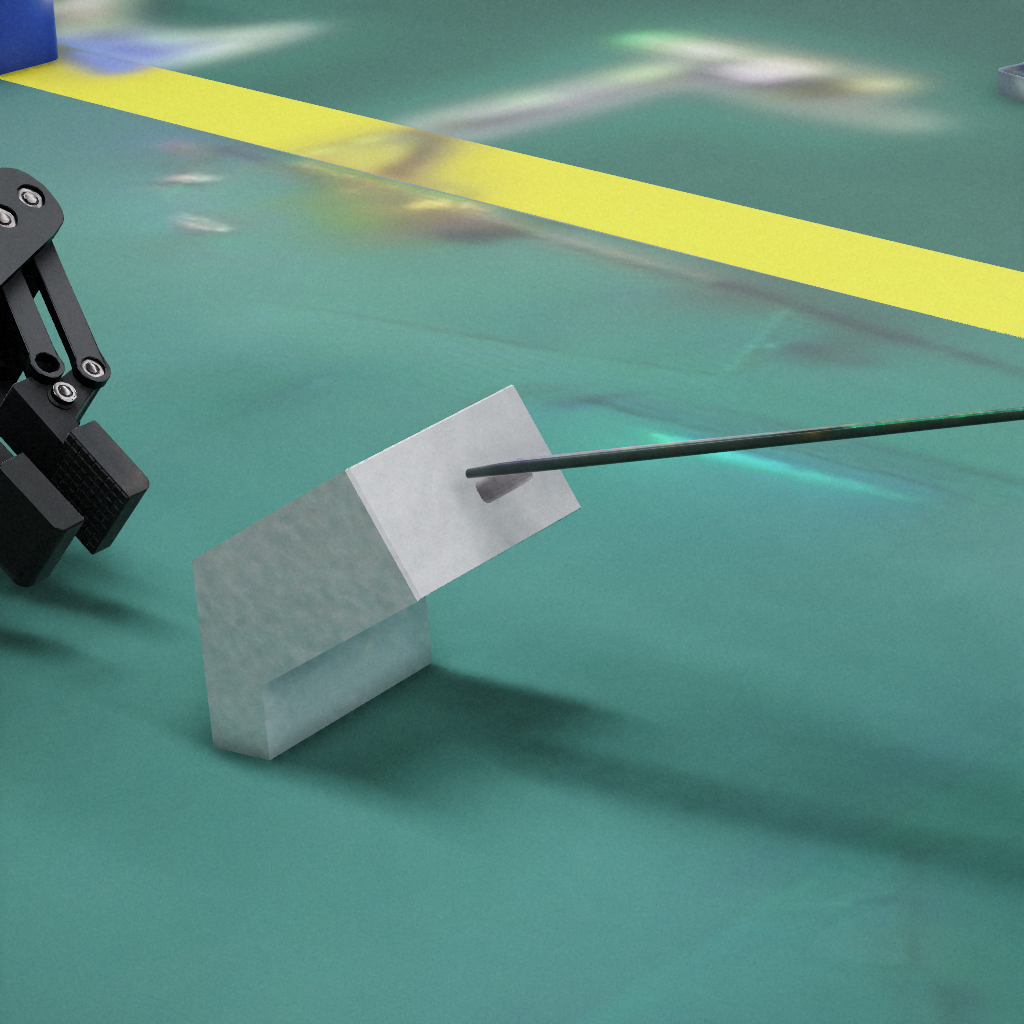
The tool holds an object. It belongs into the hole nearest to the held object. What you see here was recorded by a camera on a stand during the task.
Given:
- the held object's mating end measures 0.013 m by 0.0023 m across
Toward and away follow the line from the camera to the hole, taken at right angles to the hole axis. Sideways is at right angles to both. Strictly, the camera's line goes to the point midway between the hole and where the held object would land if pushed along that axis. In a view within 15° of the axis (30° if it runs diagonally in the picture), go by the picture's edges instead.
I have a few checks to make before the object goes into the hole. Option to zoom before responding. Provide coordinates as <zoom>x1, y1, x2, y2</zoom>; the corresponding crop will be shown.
<zoom>220, 140, 720, 640</zoom>
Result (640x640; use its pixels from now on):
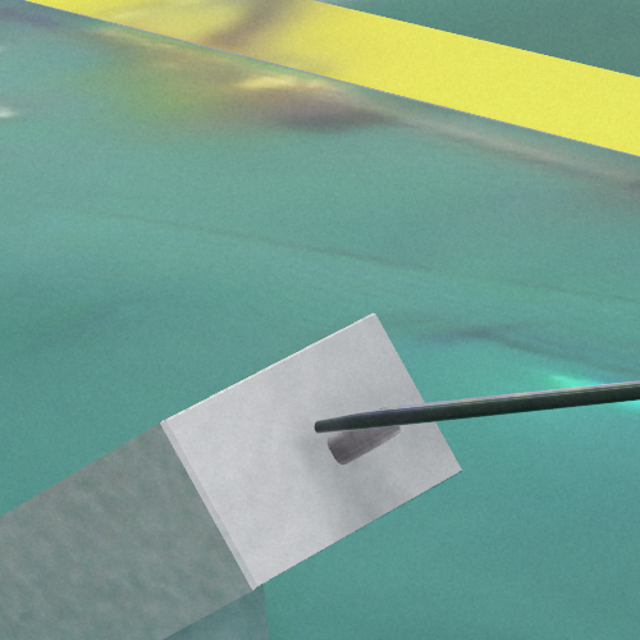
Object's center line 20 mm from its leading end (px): (457, 410)

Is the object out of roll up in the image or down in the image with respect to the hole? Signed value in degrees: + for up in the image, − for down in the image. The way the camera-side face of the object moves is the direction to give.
12

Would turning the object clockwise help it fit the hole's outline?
No.

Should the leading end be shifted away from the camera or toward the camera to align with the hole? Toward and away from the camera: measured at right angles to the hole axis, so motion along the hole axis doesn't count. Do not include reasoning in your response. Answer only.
Away

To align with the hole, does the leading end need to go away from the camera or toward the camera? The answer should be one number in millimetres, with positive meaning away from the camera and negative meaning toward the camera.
9.8
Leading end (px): (334, 423)
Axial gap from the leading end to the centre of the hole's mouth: 5.1 mm

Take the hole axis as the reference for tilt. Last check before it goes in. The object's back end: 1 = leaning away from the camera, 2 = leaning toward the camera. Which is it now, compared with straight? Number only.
1
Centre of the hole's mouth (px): (364, 435)
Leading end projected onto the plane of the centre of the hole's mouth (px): (310, 437)

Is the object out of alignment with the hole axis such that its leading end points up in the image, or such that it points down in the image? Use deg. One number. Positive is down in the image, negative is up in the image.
-19
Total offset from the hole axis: 10.4 mm
